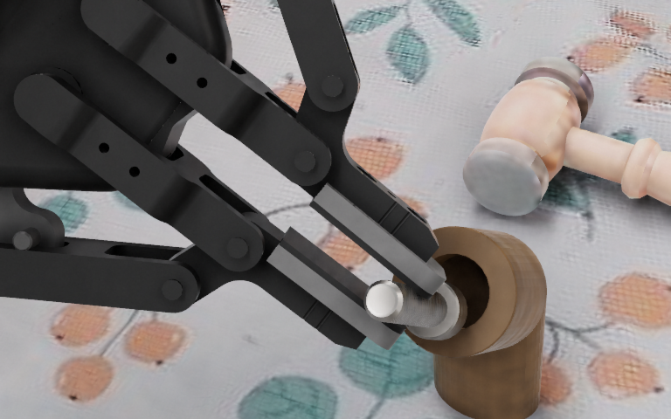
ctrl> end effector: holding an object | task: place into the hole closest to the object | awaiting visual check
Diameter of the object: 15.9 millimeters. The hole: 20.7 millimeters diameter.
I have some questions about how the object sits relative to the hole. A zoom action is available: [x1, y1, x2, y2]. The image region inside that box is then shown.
[360, 209, 570, 419]
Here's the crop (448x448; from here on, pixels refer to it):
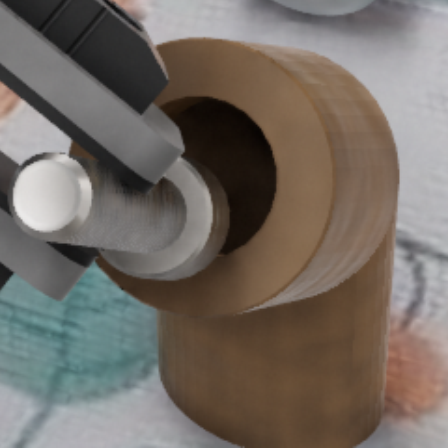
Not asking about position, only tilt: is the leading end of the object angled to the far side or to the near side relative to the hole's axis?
far side
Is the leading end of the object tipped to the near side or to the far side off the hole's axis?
far side
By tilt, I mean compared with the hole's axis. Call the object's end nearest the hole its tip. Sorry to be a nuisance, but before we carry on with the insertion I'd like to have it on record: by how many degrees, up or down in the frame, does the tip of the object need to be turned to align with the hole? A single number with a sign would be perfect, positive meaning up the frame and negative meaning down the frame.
+4°
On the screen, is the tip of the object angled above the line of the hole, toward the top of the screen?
No
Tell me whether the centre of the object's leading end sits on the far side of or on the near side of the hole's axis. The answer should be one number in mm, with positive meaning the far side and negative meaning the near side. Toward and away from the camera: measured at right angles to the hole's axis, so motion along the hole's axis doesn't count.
3
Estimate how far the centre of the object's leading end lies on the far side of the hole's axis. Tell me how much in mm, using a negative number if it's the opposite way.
3
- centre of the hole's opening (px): (197, 177)
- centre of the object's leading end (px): (170, 217)
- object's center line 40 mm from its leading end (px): (73, 200)
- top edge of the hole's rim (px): (190, 95)
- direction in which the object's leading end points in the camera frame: [0.35, 0.13, 0.93]
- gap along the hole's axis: 2 mm
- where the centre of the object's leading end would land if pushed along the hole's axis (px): (175, 216)
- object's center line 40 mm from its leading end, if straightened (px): (57, 228)
